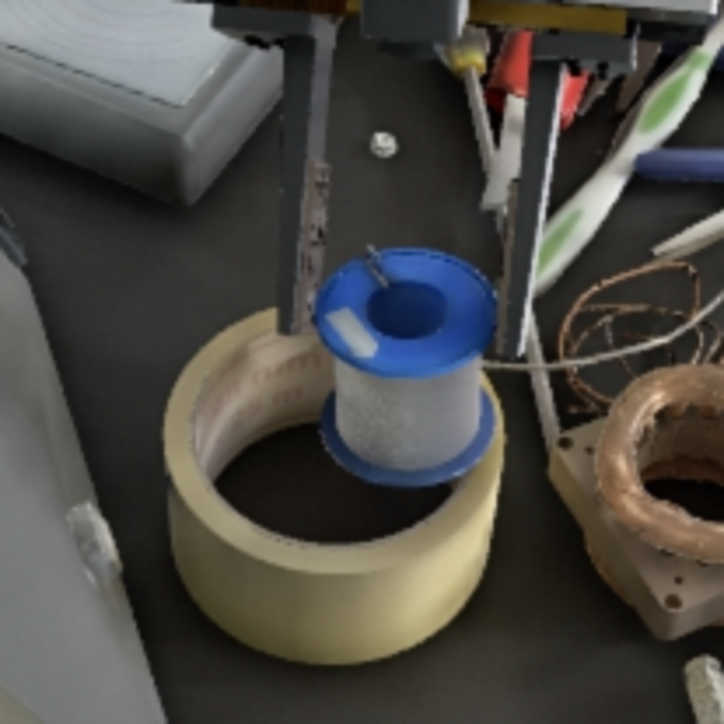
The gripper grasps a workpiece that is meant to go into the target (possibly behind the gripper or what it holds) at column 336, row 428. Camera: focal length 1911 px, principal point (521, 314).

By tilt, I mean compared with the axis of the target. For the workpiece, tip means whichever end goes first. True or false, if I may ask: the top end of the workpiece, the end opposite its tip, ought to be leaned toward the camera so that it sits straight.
True

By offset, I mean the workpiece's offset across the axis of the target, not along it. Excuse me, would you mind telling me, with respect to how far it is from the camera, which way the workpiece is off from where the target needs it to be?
Too near the camera

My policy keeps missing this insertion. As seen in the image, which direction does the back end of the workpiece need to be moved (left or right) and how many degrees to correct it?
Right, 4 degrees

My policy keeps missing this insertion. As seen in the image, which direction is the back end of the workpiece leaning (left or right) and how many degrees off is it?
Left, 4 degrees

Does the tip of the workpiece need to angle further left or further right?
Further left

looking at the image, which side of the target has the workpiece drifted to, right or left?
right

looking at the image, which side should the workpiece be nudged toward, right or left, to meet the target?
left

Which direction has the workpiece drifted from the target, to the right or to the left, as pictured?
It has drifted to the right.
